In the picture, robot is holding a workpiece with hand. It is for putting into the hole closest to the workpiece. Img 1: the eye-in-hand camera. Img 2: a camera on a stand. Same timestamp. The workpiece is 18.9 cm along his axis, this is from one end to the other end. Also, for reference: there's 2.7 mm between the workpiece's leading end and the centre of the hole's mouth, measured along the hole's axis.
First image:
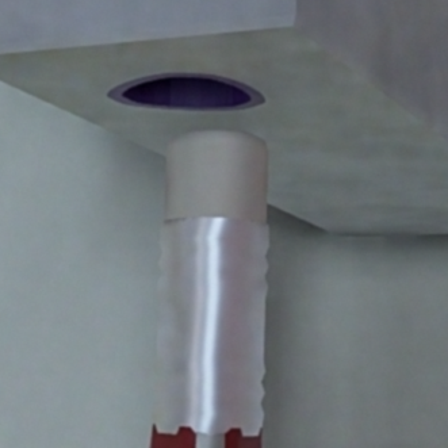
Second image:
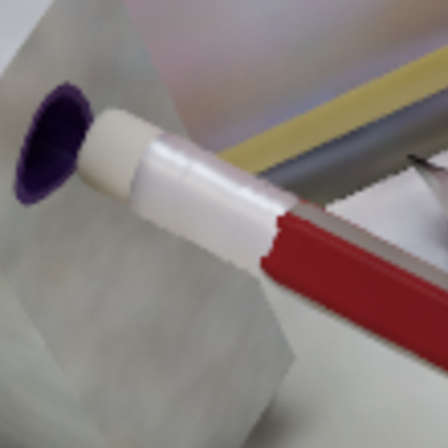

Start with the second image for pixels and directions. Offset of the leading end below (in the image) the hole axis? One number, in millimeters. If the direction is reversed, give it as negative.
-1.6
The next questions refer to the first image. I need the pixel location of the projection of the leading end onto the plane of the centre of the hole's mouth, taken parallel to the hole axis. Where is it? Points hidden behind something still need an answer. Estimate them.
(220, 94)
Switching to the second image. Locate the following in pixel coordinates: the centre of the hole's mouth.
(54, 144)
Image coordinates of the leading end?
(96, 141)
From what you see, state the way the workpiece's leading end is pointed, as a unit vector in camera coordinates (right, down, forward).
[-0.84, -0.37, 0.40]
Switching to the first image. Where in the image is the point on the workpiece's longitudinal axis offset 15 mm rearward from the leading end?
(210, 365)
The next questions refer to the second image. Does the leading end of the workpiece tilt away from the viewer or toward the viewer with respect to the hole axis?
Toward
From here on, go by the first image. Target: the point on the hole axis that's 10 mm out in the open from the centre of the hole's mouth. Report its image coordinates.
(182, 244)
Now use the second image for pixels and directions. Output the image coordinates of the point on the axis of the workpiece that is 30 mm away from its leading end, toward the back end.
(403, 299)
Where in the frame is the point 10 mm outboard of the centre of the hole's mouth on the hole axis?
(153, 188)
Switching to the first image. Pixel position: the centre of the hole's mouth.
(187, 93)
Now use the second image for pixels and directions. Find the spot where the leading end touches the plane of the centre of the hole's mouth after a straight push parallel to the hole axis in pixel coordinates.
(70, 130)
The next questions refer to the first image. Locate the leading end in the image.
(219, 134)
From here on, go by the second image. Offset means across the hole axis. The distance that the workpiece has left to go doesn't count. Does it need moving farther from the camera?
No.
